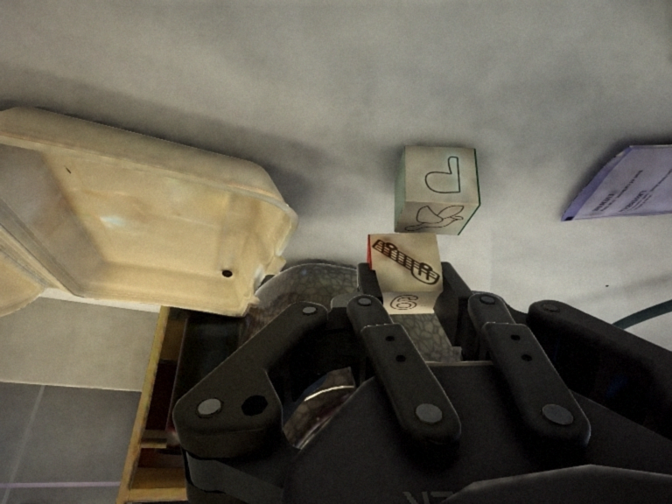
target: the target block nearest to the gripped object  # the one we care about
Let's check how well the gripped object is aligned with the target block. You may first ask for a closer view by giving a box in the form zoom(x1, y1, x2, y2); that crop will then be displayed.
zoom(270, 180, 530, 440)
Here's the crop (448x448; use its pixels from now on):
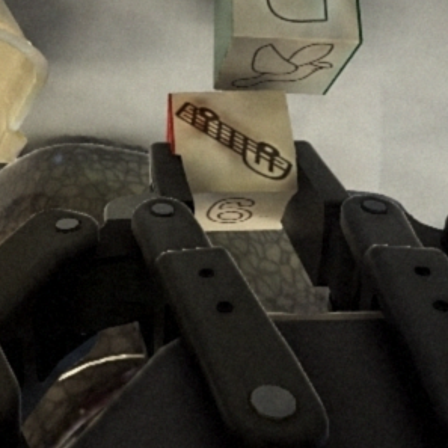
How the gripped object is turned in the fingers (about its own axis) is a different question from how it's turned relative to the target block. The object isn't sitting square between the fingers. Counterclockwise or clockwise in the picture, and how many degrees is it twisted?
Counterclockwise, 4°
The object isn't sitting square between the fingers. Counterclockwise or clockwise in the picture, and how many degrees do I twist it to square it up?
Clockwise, 4°
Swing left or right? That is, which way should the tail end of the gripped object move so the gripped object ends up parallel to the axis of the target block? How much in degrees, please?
4 deg left
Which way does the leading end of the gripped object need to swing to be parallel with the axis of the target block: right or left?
right
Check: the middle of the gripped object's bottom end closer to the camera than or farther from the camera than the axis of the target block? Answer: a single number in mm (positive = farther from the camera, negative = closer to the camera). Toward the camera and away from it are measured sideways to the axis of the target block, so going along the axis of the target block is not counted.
15.5
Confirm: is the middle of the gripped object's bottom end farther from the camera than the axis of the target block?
yes
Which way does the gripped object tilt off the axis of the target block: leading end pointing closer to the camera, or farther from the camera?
farther
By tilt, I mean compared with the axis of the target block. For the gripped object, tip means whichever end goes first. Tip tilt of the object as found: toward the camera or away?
As found, the tip is tilted 4° away from the camera.
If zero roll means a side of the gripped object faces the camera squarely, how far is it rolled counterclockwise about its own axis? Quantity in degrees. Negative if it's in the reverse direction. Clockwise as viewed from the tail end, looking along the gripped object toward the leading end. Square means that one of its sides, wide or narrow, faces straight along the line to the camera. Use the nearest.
-7
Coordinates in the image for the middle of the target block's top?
(282, 68)
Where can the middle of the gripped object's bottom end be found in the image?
(221, 116)
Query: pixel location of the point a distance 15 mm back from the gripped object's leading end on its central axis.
(226, 164)
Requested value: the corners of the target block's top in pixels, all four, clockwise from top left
(231, 35), (363, 42), (324, 96), (212, 90)
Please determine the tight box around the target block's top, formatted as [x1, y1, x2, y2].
[212, 35, 363, 96]
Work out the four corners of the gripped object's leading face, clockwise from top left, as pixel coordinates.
(167, 92), (285, 88), (268, 138), (166, 141)
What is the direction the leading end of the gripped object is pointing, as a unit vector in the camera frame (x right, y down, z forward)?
[0.00, -0.88, 0.47]
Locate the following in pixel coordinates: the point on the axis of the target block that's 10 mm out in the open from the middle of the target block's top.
(284, 103)
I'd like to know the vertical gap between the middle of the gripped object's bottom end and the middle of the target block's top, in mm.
6.1
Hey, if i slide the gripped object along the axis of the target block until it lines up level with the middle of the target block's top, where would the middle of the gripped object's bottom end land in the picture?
(221, 96)
